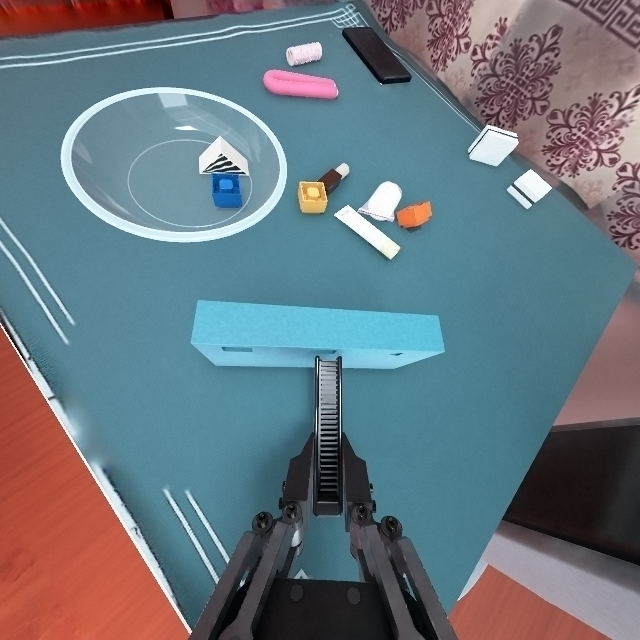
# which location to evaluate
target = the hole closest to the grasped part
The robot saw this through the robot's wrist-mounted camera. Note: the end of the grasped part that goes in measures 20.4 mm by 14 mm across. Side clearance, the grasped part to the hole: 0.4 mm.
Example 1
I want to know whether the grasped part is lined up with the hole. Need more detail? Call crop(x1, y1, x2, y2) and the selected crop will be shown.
crop(250, 320, 380, 450)
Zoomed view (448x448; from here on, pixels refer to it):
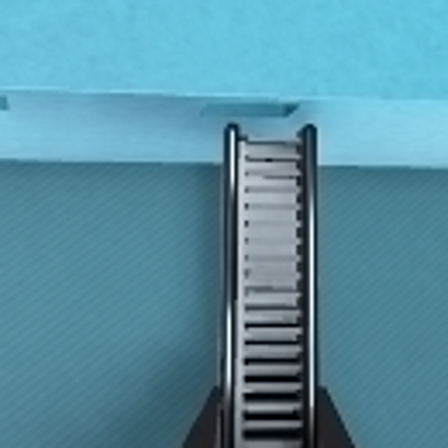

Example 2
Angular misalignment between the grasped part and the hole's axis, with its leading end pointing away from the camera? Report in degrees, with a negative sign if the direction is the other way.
-6

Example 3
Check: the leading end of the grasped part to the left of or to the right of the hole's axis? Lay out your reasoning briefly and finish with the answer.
Leading end at (269, 125), hole at (248, 110)
Gap along the axis ≈ 3.5 mm
Pushed straight in, it lands at (268, 110)
Its miss has a component of 20.4 px to the right
Scale that way ≈ 4.36 px/mm
Offset = 20.4 / 4.36 = 4.7 mm
Answer: right

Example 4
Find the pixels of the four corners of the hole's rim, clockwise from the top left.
(208, 101), (301, 104), (285, 118), (197, 116)

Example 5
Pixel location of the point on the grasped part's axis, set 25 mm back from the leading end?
(268, 239)

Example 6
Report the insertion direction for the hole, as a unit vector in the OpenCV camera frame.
[-0.02, -0.94, 0.34]

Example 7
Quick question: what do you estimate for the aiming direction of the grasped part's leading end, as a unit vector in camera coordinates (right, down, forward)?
[0.01, -0.97, 0.25]

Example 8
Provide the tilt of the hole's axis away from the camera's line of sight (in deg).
77

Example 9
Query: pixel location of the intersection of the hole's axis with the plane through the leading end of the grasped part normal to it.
(248, 125)

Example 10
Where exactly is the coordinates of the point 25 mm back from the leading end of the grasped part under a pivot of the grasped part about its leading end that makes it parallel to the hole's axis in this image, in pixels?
(272, 239)
